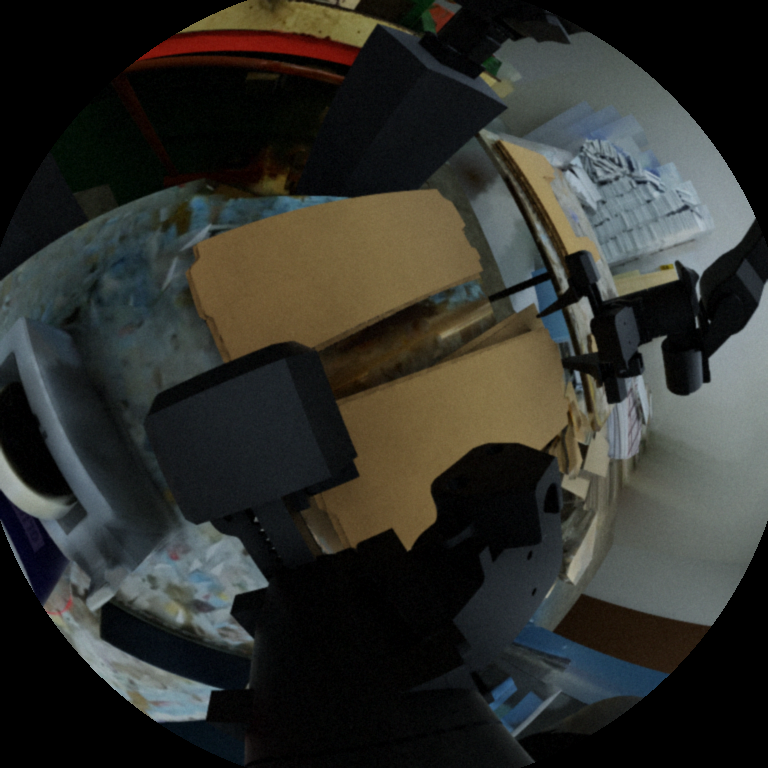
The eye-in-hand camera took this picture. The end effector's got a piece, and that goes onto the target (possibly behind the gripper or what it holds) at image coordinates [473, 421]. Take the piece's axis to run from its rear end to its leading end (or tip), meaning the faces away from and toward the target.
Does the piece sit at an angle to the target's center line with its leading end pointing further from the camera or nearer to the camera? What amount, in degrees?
Further, 2 deg
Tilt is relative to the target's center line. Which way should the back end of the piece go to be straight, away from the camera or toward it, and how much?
Away from the camera, 2 degrees.
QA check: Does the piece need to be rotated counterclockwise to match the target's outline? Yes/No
Yes
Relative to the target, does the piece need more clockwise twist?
No.
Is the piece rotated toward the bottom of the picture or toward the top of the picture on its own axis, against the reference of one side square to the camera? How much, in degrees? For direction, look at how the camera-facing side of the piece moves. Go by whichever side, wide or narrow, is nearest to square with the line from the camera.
Down, 23 deg
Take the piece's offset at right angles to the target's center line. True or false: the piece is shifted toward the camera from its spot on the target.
True
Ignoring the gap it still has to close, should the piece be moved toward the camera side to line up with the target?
No
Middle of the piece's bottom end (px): [482, 421]
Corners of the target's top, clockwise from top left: [297, 460], [524, 313], [553, 397], [378, 573]
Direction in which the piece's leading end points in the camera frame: [-0.43, 0.08, 0.90]
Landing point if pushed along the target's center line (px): [466, 421]
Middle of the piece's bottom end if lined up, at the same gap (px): [489, 421]
